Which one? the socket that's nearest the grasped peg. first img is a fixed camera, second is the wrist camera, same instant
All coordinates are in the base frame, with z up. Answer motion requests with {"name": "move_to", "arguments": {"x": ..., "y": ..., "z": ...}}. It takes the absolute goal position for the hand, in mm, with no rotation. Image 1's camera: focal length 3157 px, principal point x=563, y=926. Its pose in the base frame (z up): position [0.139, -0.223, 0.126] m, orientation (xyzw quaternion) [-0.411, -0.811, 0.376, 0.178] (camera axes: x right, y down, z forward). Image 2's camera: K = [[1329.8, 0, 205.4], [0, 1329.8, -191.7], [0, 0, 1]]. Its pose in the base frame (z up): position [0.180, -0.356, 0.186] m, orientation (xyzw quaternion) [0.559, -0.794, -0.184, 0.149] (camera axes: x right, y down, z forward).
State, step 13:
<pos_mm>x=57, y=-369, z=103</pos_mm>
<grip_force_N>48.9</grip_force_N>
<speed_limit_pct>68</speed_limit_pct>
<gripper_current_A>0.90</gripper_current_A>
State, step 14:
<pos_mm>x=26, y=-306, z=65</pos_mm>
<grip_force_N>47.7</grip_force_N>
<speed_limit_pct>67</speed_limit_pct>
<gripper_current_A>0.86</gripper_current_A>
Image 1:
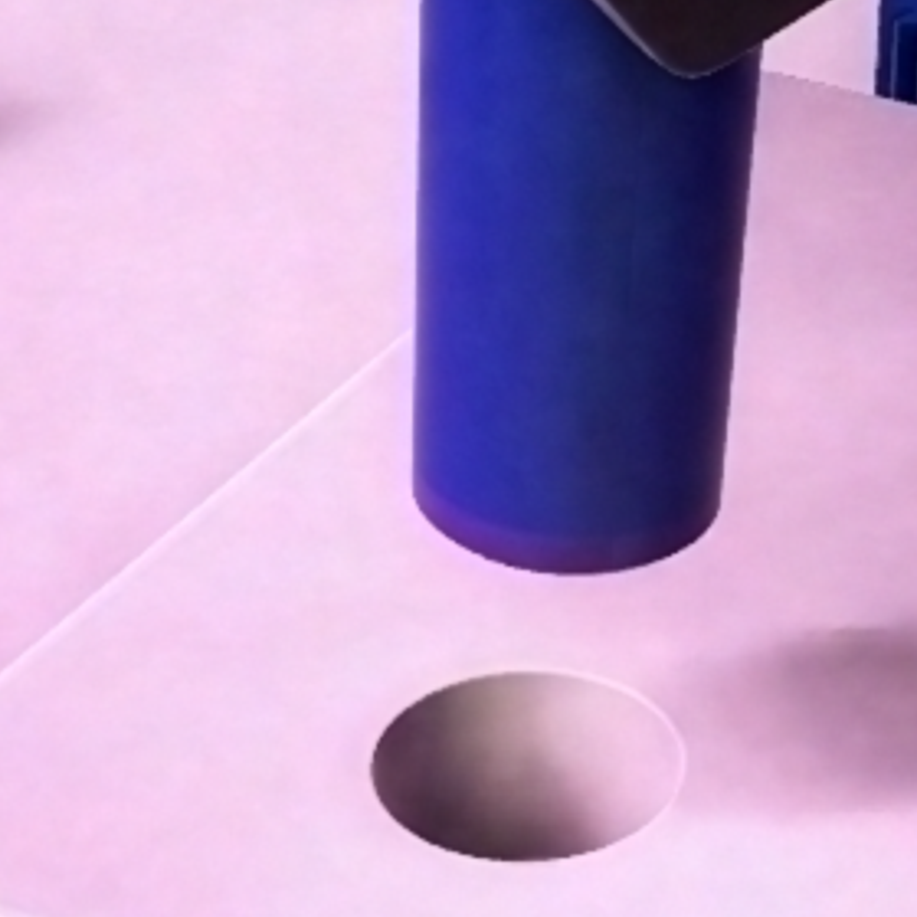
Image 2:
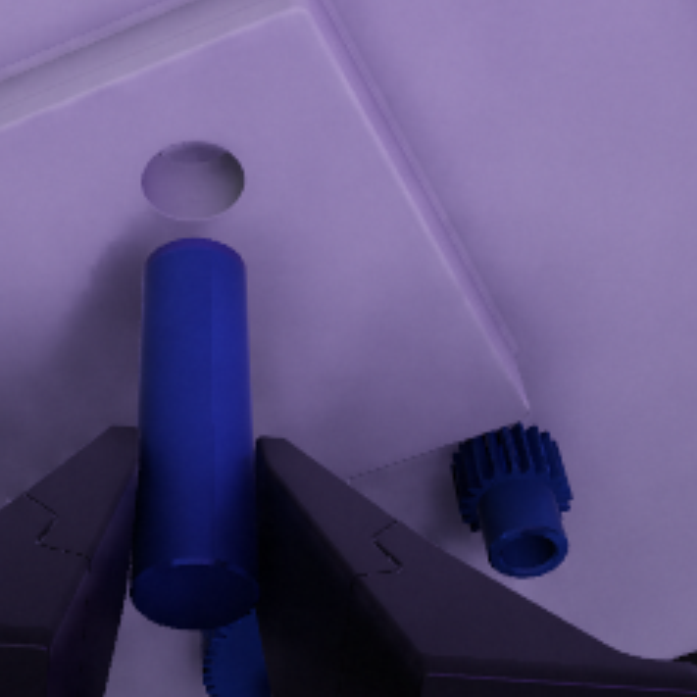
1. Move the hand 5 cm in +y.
{"name": "move_to", "arguments": {"x": 26, "y": -256, "z": 65}}
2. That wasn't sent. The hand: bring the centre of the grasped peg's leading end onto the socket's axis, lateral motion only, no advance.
{"name": "move_to", "arguments": {"x": 29, "y": -307, "z": 65}}
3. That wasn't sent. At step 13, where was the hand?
x=57, y=-369, z=103
